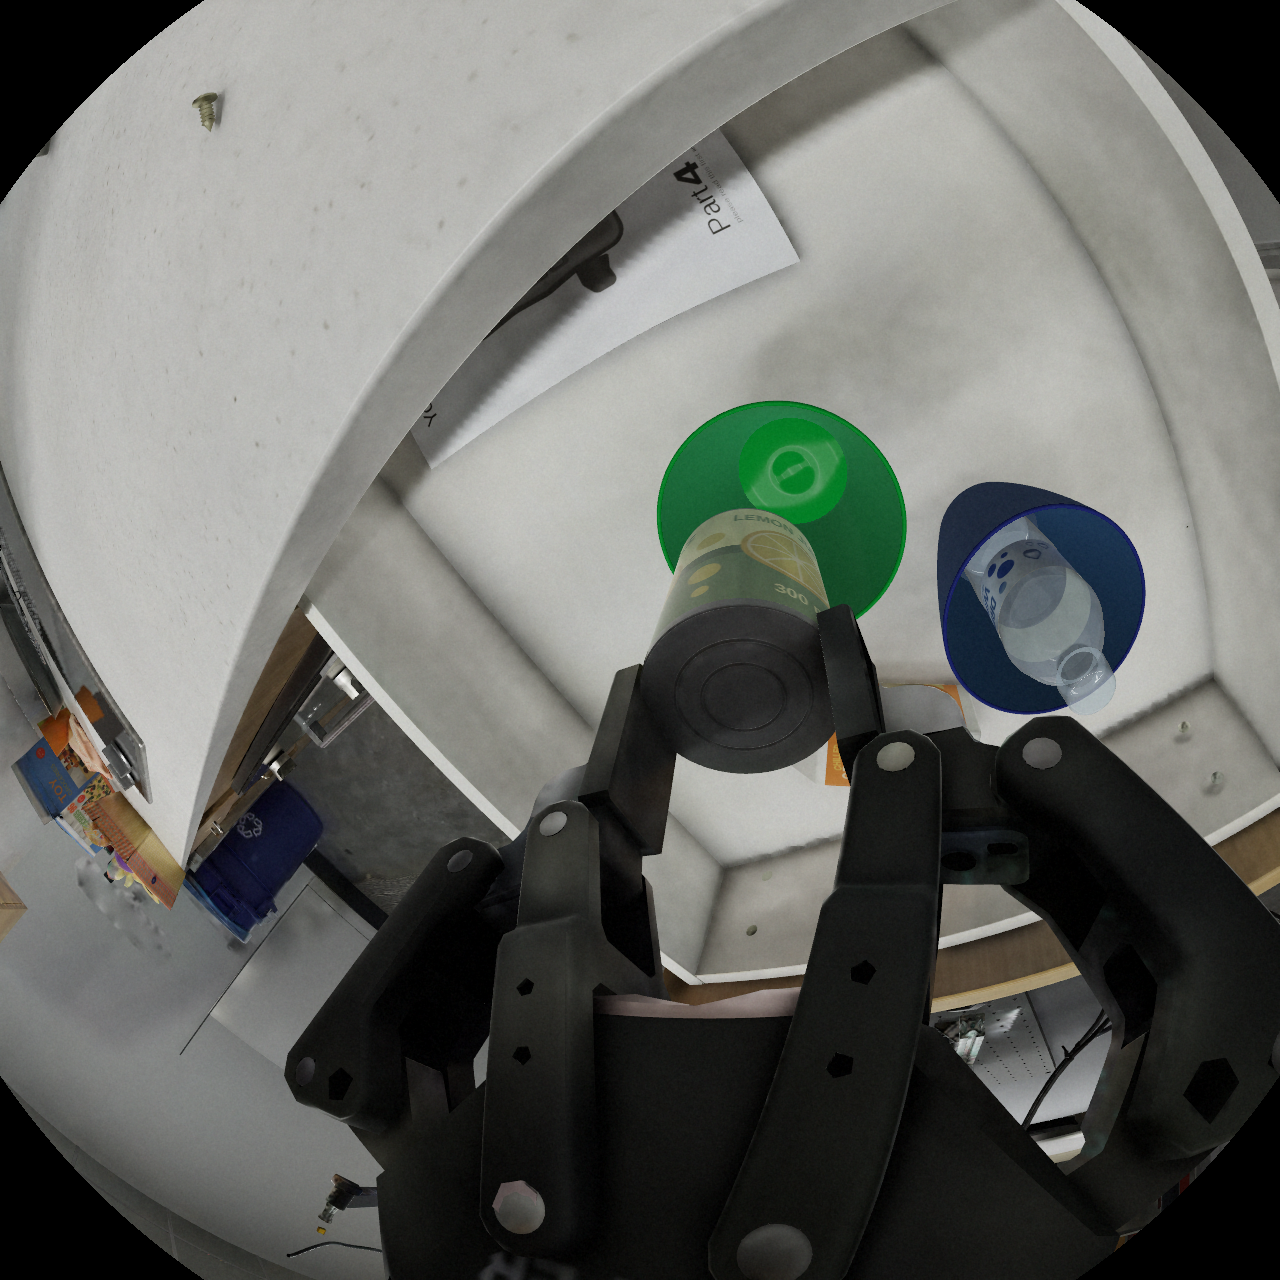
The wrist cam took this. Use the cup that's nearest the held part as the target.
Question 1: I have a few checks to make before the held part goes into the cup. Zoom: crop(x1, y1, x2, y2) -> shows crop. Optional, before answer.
crop(470, 240, 990, 760)
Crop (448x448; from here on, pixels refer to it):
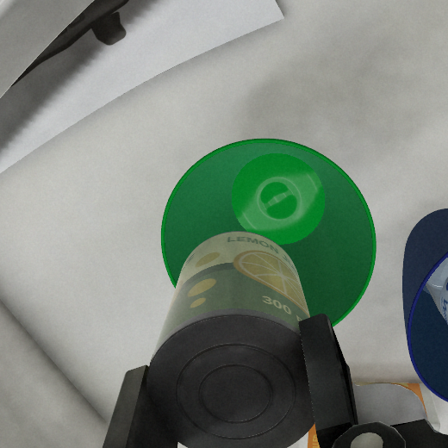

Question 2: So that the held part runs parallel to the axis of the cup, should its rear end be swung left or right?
left

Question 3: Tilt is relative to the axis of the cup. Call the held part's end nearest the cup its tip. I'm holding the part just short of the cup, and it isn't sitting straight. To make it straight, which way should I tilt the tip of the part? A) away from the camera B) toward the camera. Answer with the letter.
B

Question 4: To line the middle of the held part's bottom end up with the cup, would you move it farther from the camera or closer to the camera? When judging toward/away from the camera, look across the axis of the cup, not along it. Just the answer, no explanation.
closer

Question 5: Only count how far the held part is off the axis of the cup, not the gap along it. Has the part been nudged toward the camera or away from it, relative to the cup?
Away from it
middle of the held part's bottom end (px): (239, 287)
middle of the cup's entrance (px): (266, 249)
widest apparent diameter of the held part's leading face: 119 px
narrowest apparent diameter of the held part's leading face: 109 px
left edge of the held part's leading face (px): (180, 273)
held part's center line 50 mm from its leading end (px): (237, 367)
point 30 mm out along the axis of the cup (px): (259, 282)
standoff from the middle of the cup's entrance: 7.5 mm
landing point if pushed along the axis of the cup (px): (241, 279)
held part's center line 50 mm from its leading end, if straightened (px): (212, 366)
